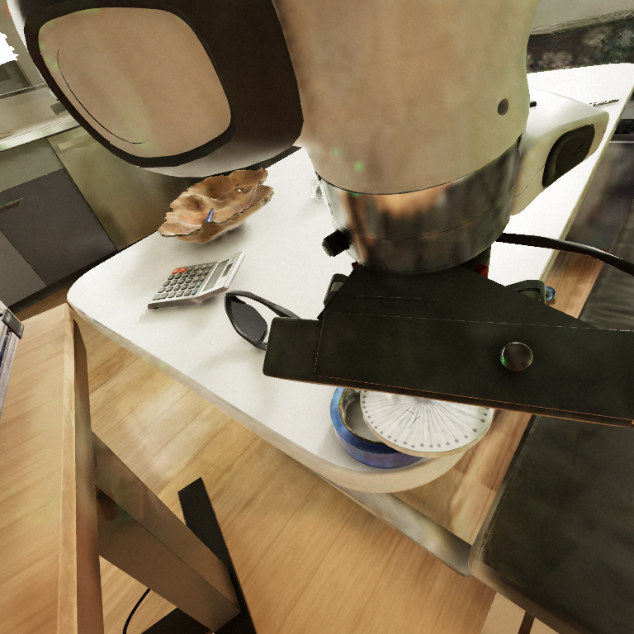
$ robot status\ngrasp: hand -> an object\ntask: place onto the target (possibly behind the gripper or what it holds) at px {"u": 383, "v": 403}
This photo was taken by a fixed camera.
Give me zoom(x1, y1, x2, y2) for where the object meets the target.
zoom(200, 250, 560, 610)
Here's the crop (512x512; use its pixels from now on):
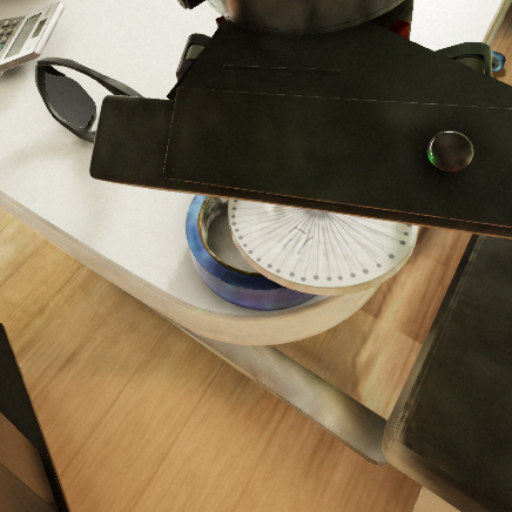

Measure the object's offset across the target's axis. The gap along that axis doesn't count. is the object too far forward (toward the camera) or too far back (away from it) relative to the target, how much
too far forward, 8.6 mm

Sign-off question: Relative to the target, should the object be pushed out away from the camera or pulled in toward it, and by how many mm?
Out away from the camera, 8.6 mm
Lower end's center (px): [318, 215]
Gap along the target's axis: 13.3 mm

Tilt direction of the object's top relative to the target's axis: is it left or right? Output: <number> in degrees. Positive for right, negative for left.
1
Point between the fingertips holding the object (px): [328, 171]

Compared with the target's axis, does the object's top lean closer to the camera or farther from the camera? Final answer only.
Farther

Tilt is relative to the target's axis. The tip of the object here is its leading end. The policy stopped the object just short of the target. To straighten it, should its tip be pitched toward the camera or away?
Its tip should be pitched away from the camera.
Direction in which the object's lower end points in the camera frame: [0.19, 0.79, 0.58]
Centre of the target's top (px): [261, 218]
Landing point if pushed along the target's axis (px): [318, 228]
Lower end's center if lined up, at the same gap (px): [259, 205]
